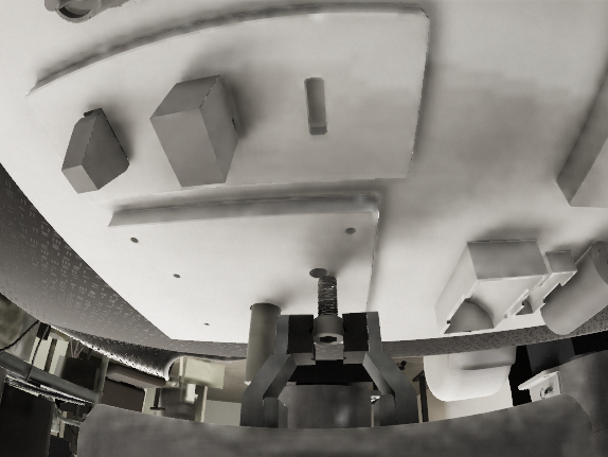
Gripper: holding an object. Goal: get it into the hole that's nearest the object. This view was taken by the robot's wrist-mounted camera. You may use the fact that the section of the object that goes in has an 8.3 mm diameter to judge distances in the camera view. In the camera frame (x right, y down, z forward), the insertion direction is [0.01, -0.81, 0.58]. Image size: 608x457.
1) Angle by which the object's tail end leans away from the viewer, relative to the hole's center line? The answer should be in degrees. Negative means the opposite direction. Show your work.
If it were straight, the object would be seen about 60° from end-on
It's seen about 57° from end-on
Its tail end leans 60 - 57 = 3° toward the viewer, so its leading end points away from the viewer
Answer: -3

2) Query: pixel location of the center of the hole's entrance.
(319, 273)

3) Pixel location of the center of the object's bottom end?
(327, 280)

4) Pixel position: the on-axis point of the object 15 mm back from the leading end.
(327, 310)

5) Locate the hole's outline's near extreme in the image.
(318, 268)

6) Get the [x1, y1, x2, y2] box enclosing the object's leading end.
[317, 274, 336, 285]

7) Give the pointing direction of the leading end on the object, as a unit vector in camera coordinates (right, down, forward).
[0.00, -0.78, 0.63]

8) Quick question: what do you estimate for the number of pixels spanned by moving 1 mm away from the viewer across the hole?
1.2

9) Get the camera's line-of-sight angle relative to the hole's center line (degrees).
59

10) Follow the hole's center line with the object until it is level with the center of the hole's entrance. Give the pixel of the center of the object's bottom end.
(327, 275)

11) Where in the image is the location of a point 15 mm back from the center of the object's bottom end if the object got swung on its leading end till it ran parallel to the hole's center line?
(327, 311)
